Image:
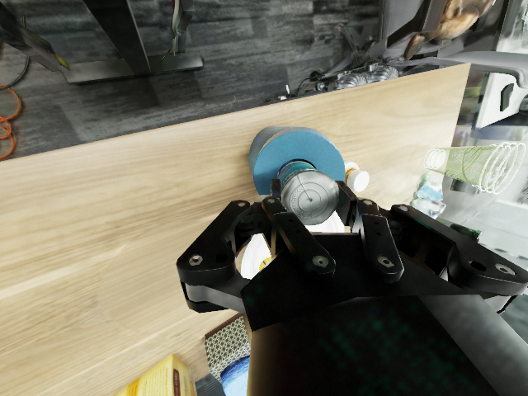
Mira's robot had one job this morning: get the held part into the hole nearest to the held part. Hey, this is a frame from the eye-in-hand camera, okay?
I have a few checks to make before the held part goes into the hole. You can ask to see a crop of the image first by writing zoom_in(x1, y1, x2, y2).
zoom_in(240, 120, 360, 240)
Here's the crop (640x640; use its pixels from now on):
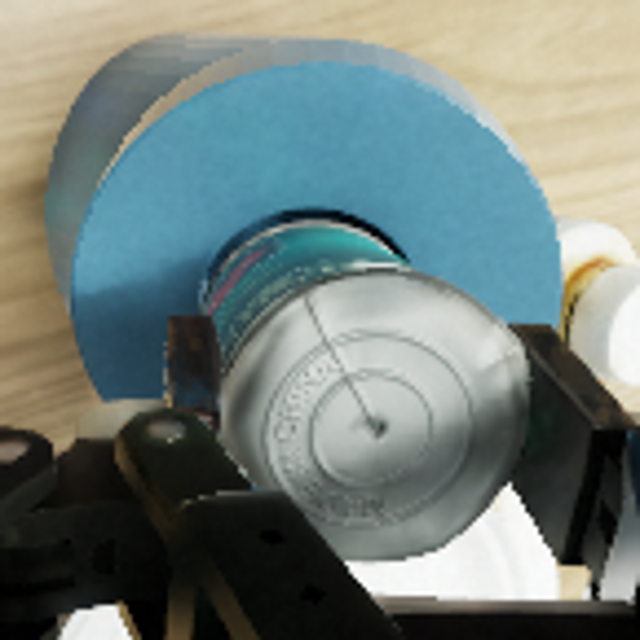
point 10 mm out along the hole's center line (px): x=307, y=332
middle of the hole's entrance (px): x=307, y=312
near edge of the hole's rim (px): x=305, y=207
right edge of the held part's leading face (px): x=420, y=323
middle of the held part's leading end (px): x=308, y=331
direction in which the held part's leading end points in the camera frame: [0.02, -0.30, 0.95]

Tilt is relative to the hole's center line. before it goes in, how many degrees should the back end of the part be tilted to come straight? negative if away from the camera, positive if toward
-12.1°

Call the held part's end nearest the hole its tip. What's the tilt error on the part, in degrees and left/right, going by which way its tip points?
8.0° left
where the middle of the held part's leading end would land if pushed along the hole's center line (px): x=307, y=308
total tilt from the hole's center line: 14.5°
